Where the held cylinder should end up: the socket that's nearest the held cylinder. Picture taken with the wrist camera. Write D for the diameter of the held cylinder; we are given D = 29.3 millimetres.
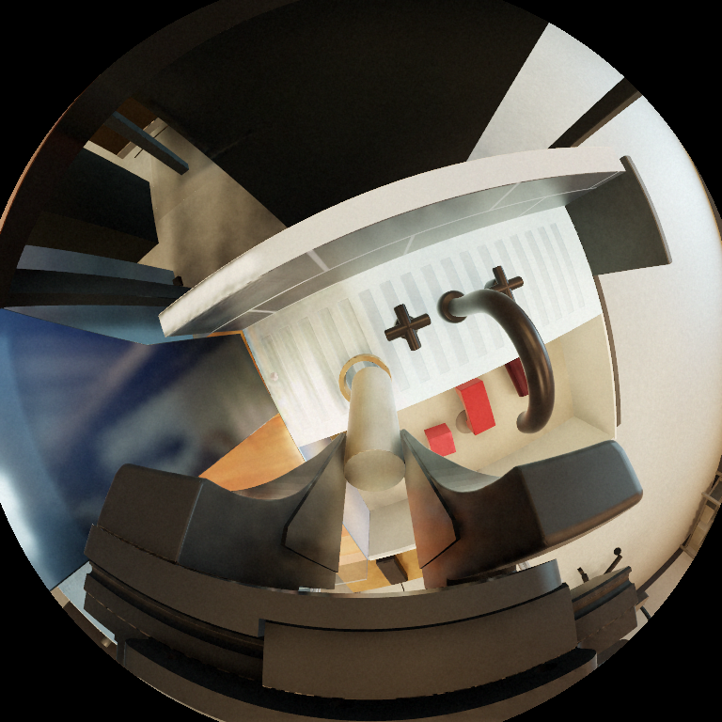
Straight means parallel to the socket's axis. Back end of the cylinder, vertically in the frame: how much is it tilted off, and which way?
15°, down
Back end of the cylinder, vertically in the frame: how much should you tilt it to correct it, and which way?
15°, up
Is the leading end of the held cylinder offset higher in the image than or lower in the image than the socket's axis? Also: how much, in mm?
lower, 0.4 mm
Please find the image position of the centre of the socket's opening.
(365,382)
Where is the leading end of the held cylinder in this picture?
(371,384)
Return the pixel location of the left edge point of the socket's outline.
(343,382)
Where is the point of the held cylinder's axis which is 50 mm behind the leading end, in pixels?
(373,424)
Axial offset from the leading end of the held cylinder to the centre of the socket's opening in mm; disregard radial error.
Hard to tell when looking along the axis: roughly 0 to 9 mm. A side view would settle it.
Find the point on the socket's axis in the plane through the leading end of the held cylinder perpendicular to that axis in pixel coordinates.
(365,383)
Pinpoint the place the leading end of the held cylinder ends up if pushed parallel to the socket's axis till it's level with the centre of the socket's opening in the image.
(371,382)
